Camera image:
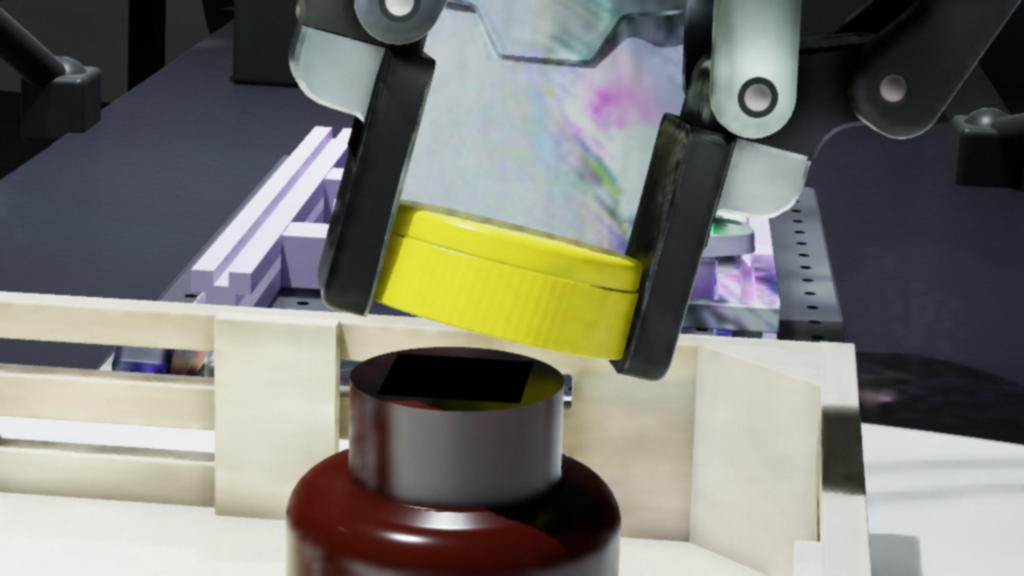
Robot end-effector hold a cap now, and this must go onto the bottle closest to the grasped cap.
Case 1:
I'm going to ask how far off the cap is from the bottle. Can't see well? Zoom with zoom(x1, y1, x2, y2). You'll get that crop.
zoom(260, 66, 770, 576)
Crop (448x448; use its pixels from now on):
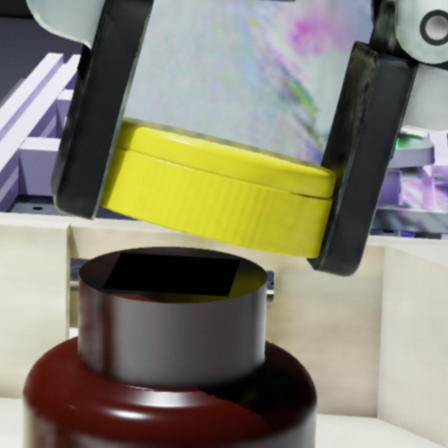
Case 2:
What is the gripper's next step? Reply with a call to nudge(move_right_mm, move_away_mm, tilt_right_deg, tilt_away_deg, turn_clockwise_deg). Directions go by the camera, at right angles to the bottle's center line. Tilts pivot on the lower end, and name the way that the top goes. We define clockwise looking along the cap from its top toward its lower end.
nudge(-4.9, 1.9, -13, -11, 0)
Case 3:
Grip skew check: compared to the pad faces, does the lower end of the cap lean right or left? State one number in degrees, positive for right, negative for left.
0
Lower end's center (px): (203, 227)
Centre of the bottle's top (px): (173, 273)
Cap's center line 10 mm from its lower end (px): (218, 169)
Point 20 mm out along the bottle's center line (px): (176, 159)
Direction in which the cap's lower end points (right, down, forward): [-0.25, 0.97, 0.07]
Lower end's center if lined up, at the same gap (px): (174, 223)
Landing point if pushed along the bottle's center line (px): (202, 278)
